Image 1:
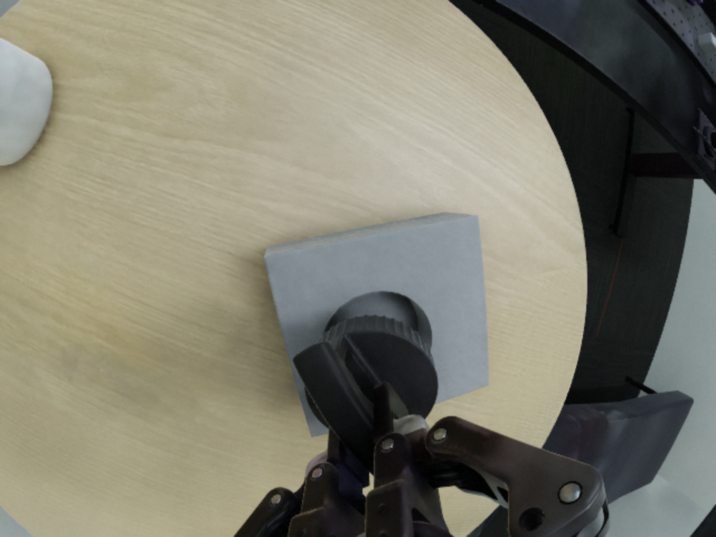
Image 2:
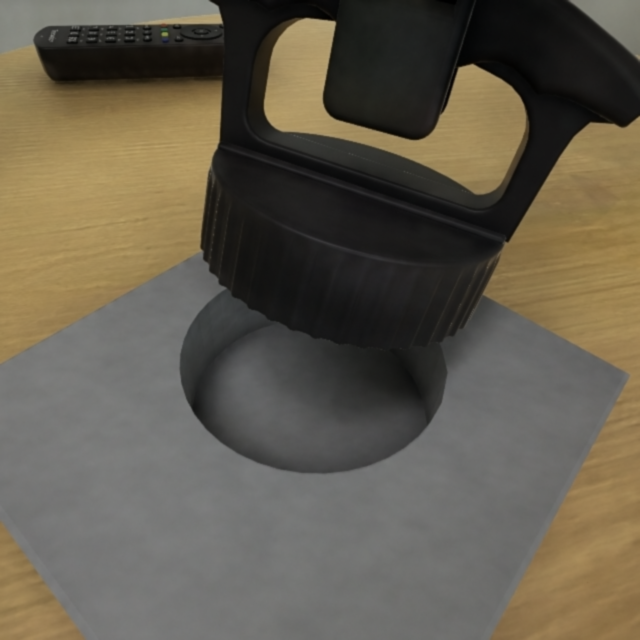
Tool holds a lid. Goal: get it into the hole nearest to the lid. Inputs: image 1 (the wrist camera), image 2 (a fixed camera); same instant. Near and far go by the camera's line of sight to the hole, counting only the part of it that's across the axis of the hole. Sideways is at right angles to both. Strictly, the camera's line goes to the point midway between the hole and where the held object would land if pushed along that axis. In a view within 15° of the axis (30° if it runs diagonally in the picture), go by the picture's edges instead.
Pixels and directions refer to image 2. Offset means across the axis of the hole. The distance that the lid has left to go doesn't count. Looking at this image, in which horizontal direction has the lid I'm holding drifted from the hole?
To the right.

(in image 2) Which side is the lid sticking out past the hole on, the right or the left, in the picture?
right

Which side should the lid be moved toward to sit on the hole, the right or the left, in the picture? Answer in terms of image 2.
left

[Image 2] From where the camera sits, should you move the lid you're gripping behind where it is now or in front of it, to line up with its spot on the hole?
In front

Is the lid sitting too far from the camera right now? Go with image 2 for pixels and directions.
Yes

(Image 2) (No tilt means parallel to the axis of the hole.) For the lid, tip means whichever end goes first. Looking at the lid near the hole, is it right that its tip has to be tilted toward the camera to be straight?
No

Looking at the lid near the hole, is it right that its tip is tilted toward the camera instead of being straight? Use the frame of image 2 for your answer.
Yes

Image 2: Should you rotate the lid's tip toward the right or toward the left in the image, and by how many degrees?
Toward the right, 9.0°

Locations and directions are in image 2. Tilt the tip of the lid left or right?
Right

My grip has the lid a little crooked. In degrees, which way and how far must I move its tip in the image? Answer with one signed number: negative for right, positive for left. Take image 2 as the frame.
-9.0°
